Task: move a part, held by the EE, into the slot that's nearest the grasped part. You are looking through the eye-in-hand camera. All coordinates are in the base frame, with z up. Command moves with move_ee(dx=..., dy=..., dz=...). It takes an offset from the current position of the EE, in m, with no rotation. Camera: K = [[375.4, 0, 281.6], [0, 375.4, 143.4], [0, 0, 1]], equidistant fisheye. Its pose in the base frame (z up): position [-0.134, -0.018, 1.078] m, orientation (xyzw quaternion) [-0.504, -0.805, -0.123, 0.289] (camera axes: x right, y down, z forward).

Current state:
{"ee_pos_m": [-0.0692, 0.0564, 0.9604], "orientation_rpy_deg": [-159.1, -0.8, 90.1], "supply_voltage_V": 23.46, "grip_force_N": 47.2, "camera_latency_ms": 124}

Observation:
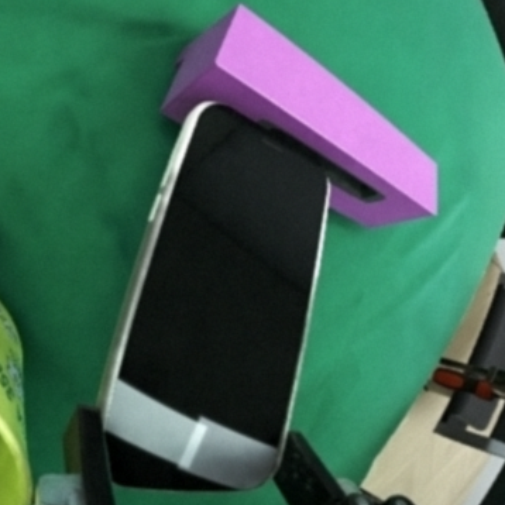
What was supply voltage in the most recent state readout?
23.46 V
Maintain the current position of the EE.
move_ee(dx=0.0000, dy=0.0000, dz=0.0000)
